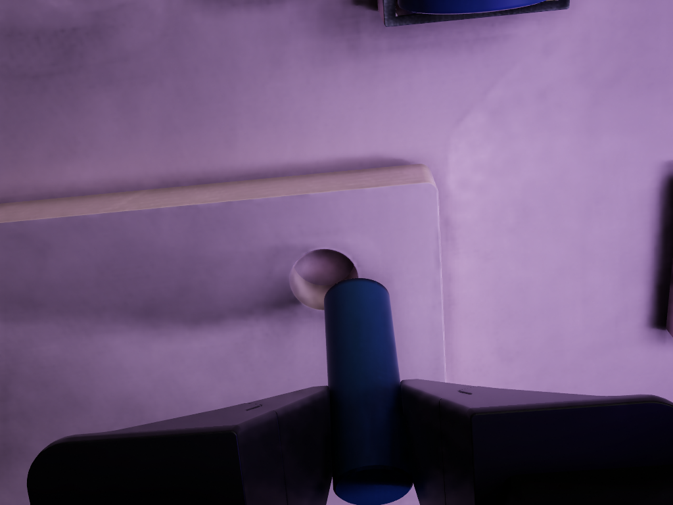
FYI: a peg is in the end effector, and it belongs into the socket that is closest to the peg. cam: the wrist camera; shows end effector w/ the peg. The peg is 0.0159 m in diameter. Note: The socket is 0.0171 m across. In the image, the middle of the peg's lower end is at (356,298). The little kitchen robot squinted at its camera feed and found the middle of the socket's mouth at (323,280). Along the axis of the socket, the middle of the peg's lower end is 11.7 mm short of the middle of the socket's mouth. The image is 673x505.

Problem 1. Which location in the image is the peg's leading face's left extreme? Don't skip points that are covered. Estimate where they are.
(323,300)

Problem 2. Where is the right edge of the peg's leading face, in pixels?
(389,296)

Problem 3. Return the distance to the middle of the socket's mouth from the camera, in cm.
20.4 cm

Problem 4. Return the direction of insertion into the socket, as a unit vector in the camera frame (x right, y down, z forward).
[-0.02, -0.43, 0.90]

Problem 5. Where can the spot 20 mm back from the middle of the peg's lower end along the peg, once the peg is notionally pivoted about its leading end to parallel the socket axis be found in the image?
(360,342)

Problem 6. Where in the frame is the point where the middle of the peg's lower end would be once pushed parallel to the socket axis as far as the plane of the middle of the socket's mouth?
(354,276)

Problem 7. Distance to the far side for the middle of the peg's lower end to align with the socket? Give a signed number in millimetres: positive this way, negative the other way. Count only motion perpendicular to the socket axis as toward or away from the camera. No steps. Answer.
+1

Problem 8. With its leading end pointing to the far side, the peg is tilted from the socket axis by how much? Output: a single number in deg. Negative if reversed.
-20

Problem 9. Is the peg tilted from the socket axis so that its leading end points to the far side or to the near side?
near side
